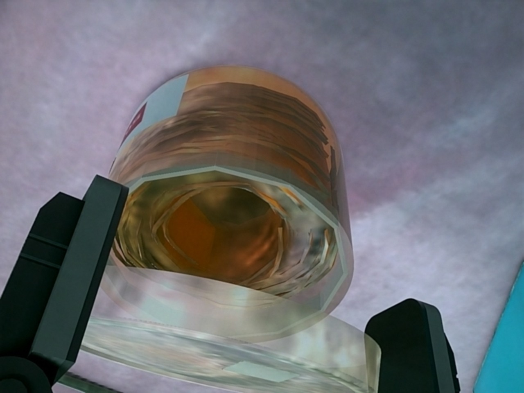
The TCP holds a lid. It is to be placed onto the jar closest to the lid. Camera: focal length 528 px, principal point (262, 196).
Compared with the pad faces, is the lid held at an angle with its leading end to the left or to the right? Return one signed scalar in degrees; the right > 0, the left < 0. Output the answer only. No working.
0
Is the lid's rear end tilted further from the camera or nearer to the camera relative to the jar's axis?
further
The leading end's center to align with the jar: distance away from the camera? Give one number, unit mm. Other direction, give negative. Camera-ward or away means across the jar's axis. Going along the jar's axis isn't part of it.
7.5
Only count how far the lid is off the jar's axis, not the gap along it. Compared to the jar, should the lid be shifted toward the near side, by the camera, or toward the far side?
Toward the far side, 7.5 mm.
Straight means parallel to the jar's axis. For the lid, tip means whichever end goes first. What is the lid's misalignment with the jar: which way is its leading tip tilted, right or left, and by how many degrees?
Right, 5 degrees
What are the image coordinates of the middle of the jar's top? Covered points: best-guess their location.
(219, 266)
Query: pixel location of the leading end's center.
(213, 326)
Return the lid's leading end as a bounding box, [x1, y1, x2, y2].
[46, 265, 381, 367]
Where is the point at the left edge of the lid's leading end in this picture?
(51, 290)
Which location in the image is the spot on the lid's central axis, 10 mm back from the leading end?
(204, 364)
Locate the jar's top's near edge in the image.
(233, 169)
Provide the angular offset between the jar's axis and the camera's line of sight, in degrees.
50°
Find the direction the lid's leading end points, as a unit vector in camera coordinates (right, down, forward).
[0.19, -0.88, 0.44]
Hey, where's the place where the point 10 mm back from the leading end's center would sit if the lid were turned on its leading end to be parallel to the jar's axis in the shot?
(208, 359)
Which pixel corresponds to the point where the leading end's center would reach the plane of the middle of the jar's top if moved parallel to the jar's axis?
(223, 251)
